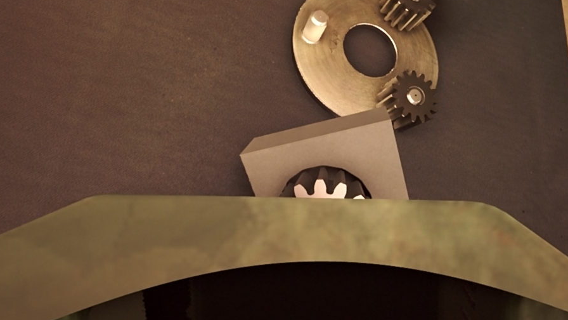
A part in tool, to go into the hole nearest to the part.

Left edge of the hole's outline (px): (279, 201)
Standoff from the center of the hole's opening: 9.0 mm
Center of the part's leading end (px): (324, 214)
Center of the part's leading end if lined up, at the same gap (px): (324, 219)
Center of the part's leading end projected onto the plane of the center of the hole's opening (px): (326, 203)
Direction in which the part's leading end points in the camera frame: [0.05, -0.02, 1.00]

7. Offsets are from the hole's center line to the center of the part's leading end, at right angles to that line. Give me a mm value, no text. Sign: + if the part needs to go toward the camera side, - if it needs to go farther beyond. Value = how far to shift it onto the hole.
-2.8

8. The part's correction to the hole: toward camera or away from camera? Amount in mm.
Away from camera, 2.8 mm.
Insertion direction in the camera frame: [0.09, -0.30, 0.95]
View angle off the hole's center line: 33°

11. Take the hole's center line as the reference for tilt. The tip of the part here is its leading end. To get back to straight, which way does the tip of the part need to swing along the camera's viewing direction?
Toward the camera

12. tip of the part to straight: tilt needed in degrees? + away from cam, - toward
-17°
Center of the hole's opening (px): (325, 208)
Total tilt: 17°
